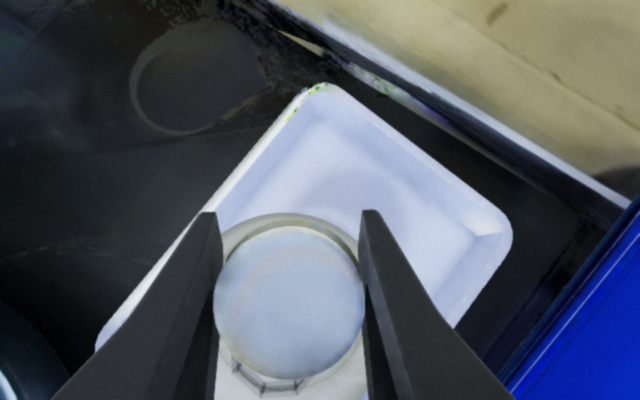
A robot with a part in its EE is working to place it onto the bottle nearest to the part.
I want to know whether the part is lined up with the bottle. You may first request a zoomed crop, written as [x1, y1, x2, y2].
[150, 50, 500, 400]
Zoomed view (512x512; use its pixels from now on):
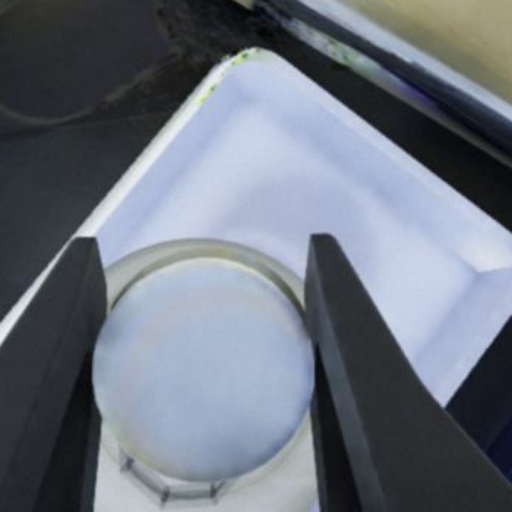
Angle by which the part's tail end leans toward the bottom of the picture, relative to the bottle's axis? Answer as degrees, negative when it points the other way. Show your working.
Leading end at x=207, y=353
10 mm back along its center line: x=205, y=363
If it were straight, that would be at x=206, y=356
The difference has a component of 7.5 px toward the bottom of the picture
At about 7.15 px/mm, that's 7.5 / 7.15 = 1.0 mm
Its tail end leans asin(1.0 / 10) = 6° that way, so its leading end points toward the top of the picture
Answer: 6
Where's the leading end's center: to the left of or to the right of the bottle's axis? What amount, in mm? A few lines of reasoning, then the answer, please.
Leading end at x=207, y=353, bottle at x=184, y=440
Gap along the axis ≈ 22.9 mm
Pushed straight on, it lands at x=208, y=348
Its miss has a component of 23.3 px right
Scale that way ≈ 5.49 px/mm
Offset = 23.3 / 5.49 = 4.2 mm
Answer: 4.2 mm right
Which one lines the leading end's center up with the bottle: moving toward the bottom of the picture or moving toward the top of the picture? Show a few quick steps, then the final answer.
Leading end at x=207, y=353, bottle at x=184, y=440
Gap along the axis ≈ 22.9 mm
Pushed straight on, it lands at x=208, y=348
Its miss has a component of 91.3 px toward the top of the picture
Scale that way ≈ 5.6 px/mm
Offset = 91.3 / 5.6 = 16.3 mm
Answer: Down
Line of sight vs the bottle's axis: 8°
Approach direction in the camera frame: [-0.04, 0.13, 0.99]
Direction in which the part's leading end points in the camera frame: [-0.02, 0.03, 1.00]
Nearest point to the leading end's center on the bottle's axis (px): x=178, y=462
